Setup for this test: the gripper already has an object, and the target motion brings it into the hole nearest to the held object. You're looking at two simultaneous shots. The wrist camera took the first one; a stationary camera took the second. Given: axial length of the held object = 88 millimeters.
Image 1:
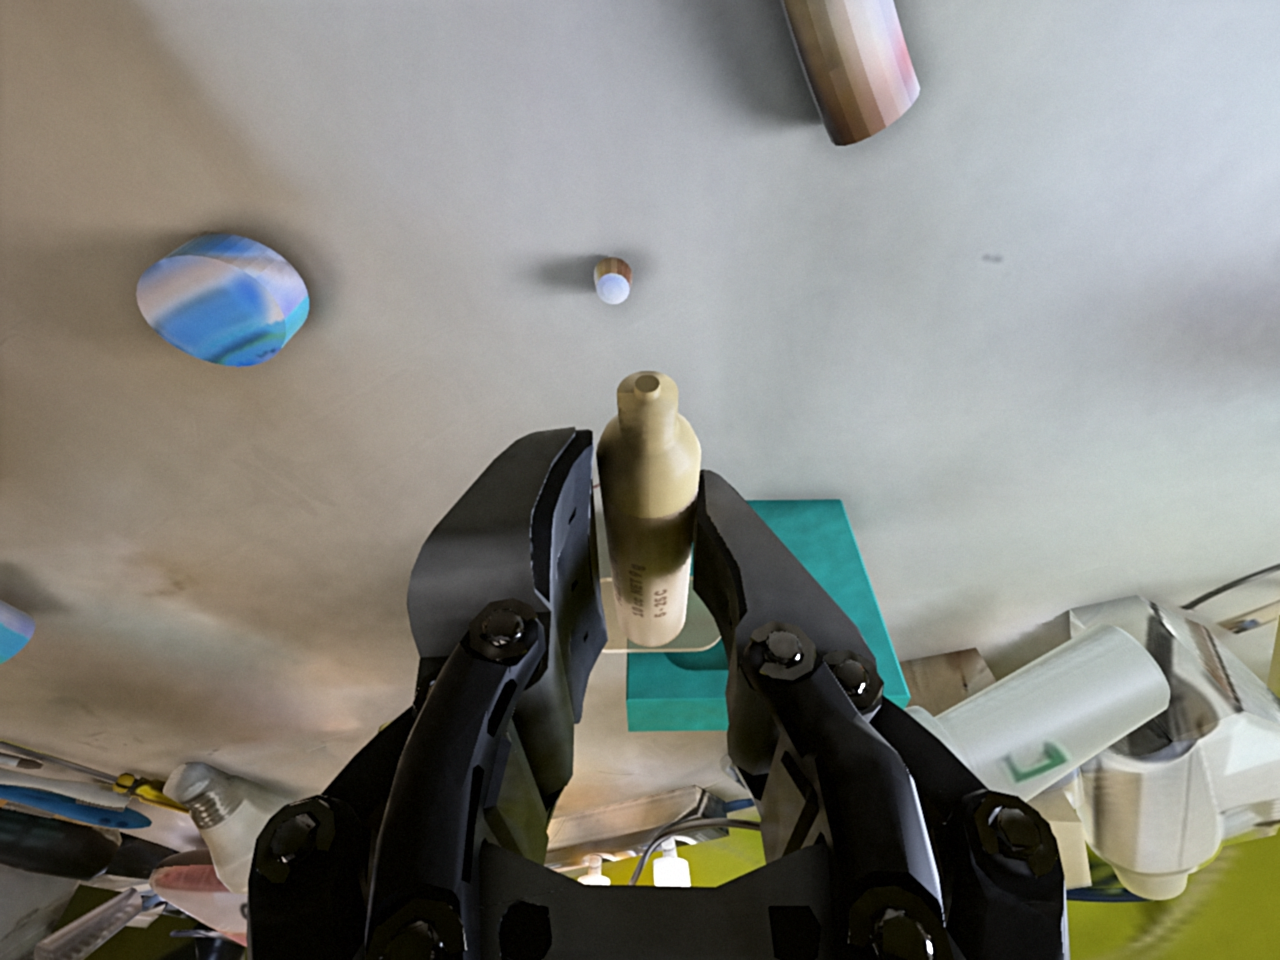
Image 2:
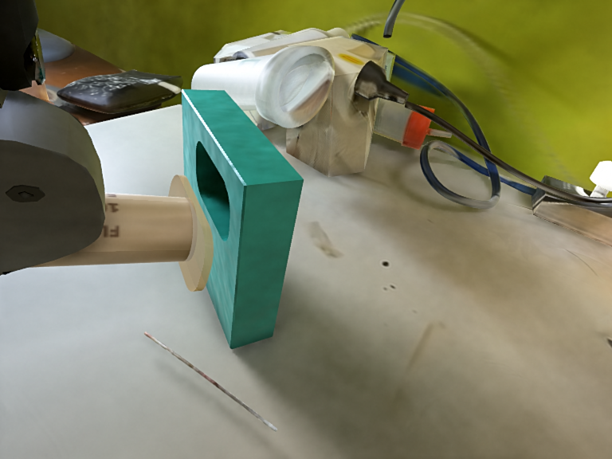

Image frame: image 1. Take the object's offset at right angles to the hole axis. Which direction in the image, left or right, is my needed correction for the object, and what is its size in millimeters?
Right, 23.2 mm
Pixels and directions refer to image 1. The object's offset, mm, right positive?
-23.2 mm
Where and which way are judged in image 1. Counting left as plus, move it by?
-23.2 mm
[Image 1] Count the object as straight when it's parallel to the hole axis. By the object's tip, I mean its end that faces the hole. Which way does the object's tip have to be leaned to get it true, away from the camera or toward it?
Toward
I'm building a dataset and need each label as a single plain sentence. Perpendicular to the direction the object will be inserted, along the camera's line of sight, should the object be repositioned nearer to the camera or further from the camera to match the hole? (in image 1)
It should be repositioned further from the camera.
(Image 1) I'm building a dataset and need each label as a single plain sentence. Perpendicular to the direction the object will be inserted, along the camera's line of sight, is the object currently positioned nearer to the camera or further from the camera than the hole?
It is positioned nearer to the camera.
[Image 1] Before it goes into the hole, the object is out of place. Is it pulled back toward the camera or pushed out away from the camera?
Pulled back
